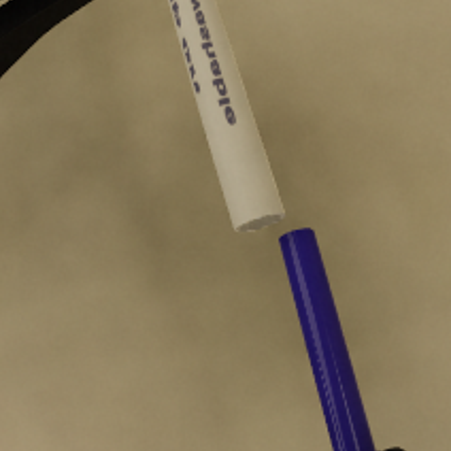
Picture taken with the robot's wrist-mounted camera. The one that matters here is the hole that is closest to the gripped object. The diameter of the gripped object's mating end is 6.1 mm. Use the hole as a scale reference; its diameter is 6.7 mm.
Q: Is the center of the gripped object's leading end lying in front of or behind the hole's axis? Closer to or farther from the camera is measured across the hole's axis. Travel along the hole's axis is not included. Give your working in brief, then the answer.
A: Leading end at [296, 235], hole at [260, 223]
Gap along the axis ≈ 2.8 mm
Pushed straight in, it lands at [291, 219]
Its miss has a component of 6.3 px away from the viewer
Scale that way ≈ 1.31 px/mm
Offset = 6.3 / 1.31 = 4.8 mm
So: Behind
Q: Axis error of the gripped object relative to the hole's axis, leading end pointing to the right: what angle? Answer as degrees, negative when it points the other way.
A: 3
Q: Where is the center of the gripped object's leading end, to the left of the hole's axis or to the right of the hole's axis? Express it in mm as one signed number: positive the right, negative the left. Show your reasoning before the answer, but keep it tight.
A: Leading end at [296, 235], hole at [260, 223]
Gap along the axis ≈ 2.8 mm
Pushed straight in, it lands at [291, 219]
Its miss has a component of 30.6 px to the right
Scale that way ≈ 6.32 px/mm
Offset = 30.6 / 6.32 = 4.8 mm
So: 4.8
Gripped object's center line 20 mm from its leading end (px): [328, 355]
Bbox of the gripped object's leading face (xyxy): [278, 228, 314, 242]
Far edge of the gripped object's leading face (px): [297, 241]
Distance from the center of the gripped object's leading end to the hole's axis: 6.8 mm
